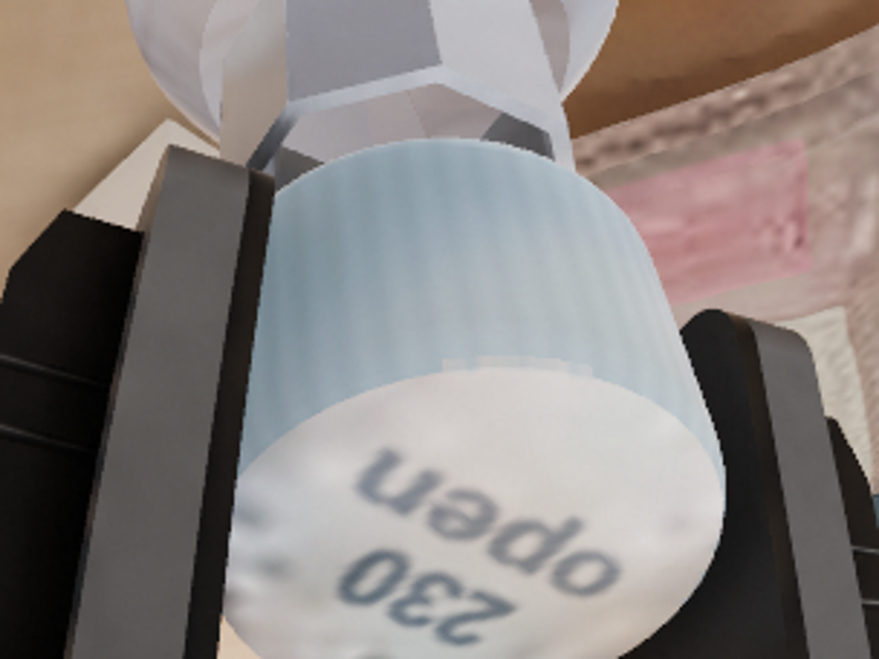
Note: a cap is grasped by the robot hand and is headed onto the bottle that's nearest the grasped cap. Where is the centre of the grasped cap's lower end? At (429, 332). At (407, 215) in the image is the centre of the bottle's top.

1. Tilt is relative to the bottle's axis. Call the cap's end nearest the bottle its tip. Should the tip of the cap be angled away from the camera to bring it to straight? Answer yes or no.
no

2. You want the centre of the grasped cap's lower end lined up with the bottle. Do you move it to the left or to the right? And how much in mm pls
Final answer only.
left, 0.4 mm

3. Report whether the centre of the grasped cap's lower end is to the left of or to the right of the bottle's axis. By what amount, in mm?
right, 0.4 mm

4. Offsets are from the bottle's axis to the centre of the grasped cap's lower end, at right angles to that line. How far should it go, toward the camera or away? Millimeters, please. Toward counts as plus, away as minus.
+3.6 mm
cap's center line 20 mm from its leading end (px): (465, 536)
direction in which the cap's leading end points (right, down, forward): [-0.16, -0.55, 0.82]
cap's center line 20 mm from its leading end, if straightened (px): (466, 570)
